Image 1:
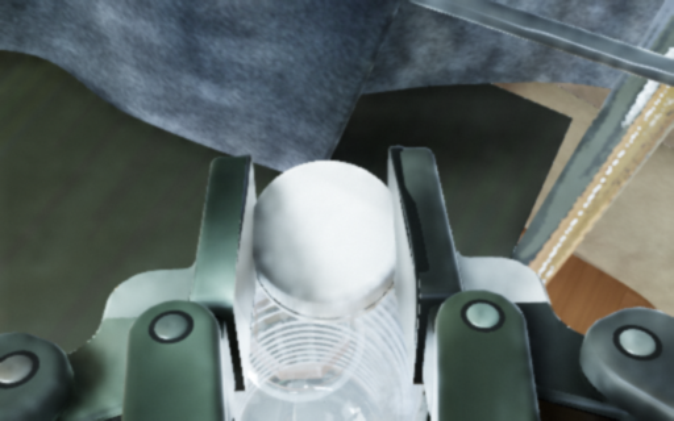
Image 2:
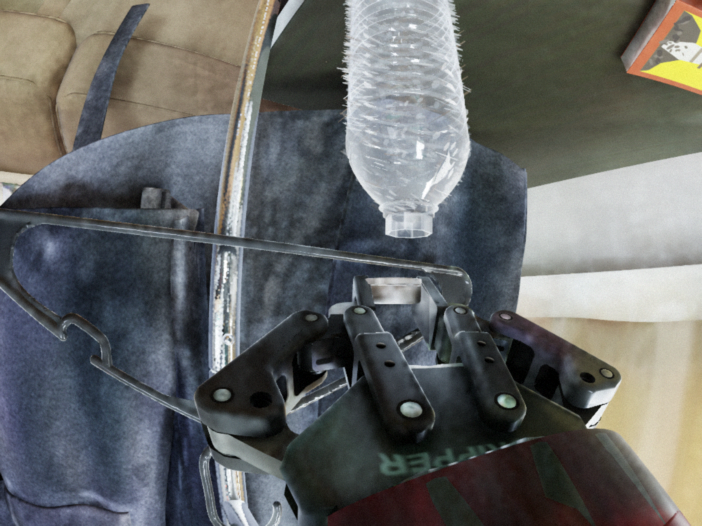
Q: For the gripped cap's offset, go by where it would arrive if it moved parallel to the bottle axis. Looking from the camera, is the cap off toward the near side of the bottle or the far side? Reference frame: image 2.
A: Far side
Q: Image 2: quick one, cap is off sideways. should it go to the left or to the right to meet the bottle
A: to the right
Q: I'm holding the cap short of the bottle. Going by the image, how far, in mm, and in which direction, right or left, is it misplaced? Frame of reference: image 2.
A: 7.5 mm, left
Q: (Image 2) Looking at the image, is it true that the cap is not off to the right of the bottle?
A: Yes
